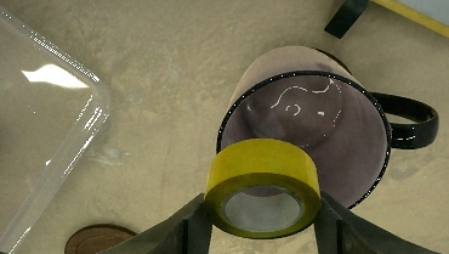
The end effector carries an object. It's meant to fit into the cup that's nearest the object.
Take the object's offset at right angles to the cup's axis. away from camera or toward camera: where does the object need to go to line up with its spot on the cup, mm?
away from camera, 6.1 mm
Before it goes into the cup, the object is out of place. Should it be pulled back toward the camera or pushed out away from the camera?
Pushed out
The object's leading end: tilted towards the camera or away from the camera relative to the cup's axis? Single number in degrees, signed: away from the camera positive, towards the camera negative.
-17.4
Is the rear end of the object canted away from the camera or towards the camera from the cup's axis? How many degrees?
away, 17.4°
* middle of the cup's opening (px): x=302, y=155
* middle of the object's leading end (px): x=262, y=176
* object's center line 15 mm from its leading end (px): x=262, y=205
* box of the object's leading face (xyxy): [208, 138, 316, 207]
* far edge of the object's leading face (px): x=268, y=207
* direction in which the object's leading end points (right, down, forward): [0.00, -0.70, 0.72]
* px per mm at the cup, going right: 1.9
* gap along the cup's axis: 26.5 mm
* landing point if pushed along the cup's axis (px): x=263, y=148
